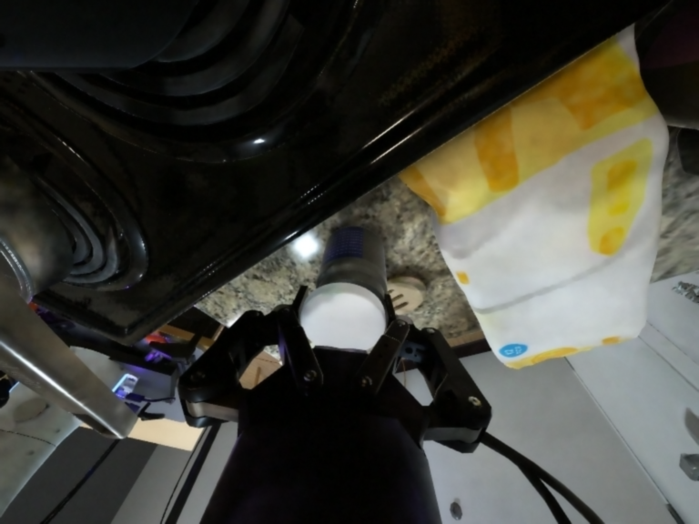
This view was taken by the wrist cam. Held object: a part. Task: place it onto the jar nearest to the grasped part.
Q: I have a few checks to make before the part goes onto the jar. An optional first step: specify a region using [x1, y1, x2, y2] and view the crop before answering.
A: [260, 230, 410, 380]
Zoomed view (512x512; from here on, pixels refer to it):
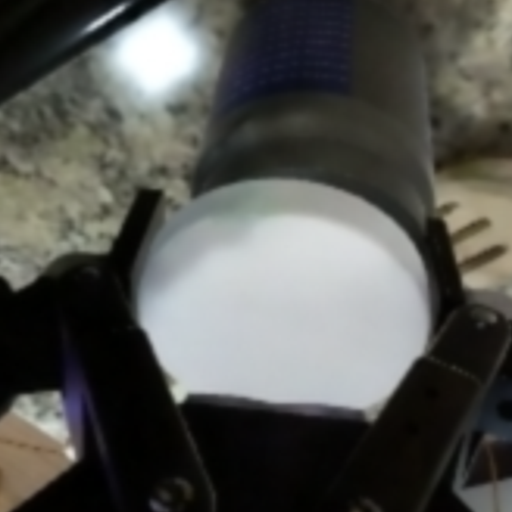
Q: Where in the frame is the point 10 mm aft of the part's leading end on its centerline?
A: [281, 324]
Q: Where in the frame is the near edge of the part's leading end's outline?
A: [297, 177]
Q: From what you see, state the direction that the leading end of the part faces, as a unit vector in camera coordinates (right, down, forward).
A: [0.06, -0.51, 0.86]
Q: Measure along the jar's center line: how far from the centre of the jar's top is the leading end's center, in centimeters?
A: 1.13 cm
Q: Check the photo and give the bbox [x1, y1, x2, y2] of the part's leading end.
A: [146, 177, 427, 386]
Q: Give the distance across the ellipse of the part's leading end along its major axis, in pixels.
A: 283
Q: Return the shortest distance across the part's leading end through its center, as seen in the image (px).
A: 208
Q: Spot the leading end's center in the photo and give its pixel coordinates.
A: [285, 291]
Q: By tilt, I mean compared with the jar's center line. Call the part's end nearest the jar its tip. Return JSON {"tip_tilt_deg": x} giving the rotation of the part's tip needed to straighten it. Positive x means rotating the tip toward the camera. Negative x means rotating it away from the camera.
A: {"tip_tilt_deg": 7}
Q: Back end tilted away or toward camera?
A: toward
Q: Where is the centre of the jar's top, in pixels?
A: [307, 256]
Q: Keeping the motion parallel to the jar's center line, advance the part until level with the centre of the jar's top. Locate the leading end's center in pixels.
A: [290, 254]
